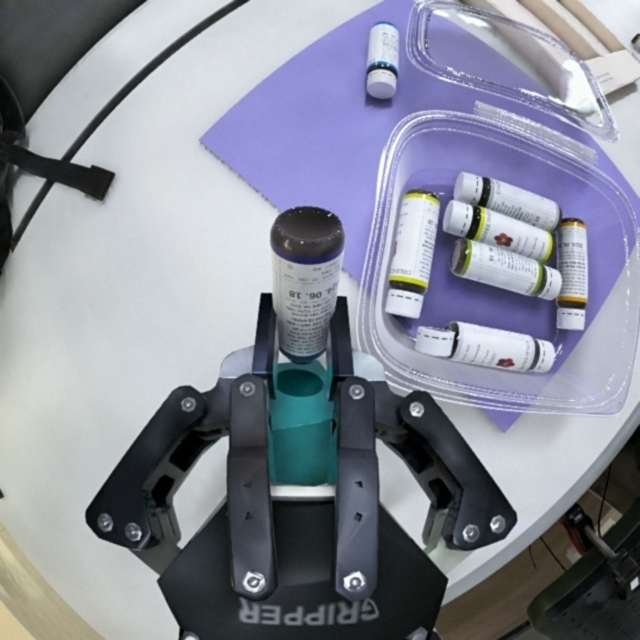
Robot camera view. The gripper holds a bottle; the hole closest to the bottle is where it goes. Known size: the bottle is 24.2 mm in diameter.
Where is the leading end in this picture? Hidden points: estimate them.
[301, 350]
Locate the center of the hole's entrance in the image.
[298, 382]
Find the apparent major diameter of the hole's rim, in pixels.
51 px
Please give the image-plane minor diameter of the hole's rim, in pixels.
27 px
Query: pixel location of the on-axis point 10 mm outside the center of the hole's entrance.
[300, 364]
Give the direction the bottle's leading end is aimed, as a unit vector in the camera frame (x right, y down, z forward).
[-0.07, 0.63, 0.77]
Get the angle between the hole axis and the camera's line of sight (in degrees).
57.3°
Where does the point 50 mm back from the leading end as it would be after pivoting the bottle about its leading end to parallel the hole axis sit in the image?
[313, 243]
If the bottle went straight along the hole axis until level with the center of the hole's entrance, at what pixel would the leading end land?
[298, 384]
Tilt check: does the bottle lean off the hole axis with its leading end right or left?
right
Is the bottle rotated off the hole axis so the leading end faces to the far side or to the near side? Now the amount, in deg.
far side, 29.4°
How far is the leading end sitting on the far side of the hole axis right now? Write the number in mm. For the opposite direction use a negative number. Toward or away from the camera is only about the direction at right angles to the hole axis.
-2.0
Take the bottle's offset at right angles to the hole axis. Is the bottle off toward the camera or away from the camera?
toward the camera
